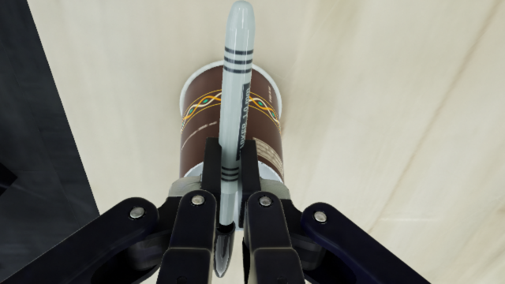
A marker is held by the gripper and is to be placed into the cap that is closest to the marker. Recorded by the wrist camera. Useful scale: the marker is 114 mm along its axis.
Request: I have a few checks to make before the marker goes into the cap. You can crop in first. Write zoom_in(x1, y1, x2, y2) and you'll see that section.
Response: zoom_in(160, 170, 260, 270)
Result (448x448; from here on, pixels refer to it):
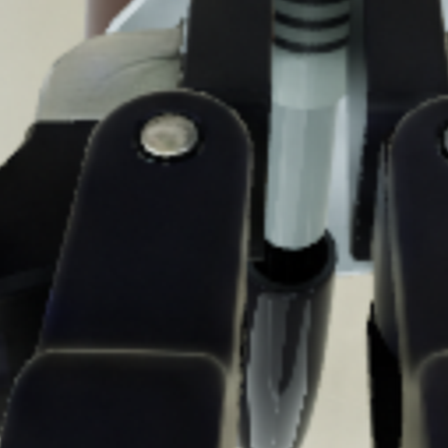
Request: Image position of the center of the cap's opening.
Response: x=289, y=251
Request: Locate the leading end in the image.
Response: x=292, y=220
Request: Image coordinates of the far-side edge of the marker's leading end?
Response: x=295, y=193
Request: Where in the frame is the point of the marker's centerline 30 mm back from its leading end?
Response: x=306, y=50
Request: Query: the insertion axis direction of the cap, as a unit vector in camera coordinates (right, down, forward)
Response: [-0.12, 0.82, 0.56]
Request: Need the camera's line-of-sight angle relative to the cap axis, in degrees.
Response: 38°
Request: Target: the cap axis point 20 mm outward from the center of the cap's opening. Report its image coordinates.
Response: x=299, y=144
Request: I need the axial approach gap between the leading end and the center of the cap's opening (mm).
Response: 3.8 mm
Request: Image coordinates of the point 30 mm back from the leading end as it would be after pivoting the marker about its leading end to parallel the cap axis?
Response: x=309, y=49
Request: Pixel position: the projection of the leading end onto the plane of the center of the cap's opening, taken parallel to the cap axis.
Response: x=290, y=239
